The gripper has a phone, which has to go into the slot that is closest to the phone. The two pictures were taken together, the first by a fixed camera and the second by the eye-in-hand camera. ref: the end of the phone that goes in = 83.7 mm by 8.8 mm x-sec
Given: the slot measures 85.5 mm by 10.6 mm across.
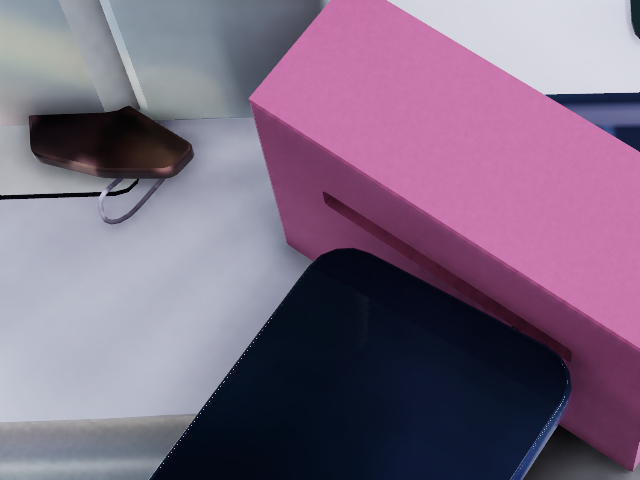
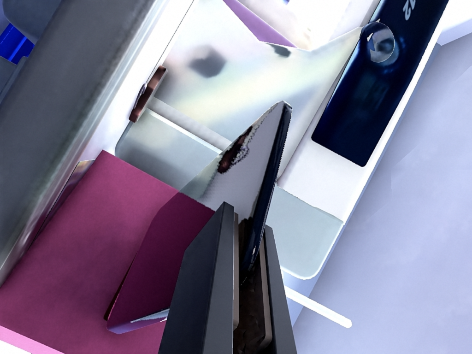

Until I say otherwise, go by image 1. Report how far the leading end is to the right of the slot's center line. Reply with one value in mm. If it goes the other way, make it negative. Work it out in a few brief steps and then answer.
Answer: Leading end at (457, 303), slot at (444, 274)
Gap along the axis ≈ 4.6 mm
Pushed straight in, it lands at (467, 290)
Its miss has a component of 28.1 px to the right
Scale that way ≈ 3.57 px/mm
Offset = 28.1 / 3.57 = 7.9 mm
Answer: 7.9
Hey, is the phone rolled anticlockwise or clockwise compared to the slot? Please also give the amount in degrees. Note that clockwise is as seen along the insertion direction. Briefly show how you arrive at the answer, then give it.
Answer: Across its leading end, its midline runs from (354, 248) to (565, 360)
Matched to the slot, that would run from (354, 244) to (565, 364)
So it's rolled about 4° anticlockwise
Answer: Anticlockwise, 4°
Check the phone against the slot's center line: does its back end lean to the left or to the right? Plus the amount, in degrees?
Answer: Right, 2°
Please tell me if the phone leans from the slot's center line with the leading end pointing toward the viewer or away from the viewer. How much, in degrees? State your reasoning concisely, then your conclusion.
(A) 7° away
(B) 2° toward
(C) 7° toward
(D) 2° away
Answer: If it were straight, the phone would be seen about 73° from end-on
It's seen about 66° from end-on
Its back end leans 73 - 66 = 7° toward the viewer, so its leading end points away from the viewer
Answer: A
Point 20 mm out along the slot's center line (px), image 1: (402, 329)
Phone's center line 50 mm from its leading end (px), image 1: (360, 442)
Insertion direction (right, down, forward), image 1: [0.60, -0.75, 0.27]
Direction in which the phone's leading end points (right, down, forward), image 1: [0.55, -0.74, 0.39]
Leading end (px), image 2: (136, 268)
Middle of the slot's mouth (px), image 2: (141, 261)
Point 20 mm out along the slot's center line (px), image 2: (148, 250)
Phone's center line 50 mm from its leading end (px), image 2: (163, 249)
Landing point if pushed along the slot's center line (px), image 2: (134, 271)
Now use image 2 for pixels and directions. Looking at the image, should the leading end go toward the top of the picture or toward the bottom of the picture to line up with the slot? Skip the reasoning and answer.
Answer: Up
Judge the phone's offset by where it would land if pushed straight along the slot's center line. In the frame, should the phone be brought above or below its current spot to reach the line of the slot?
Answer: Above
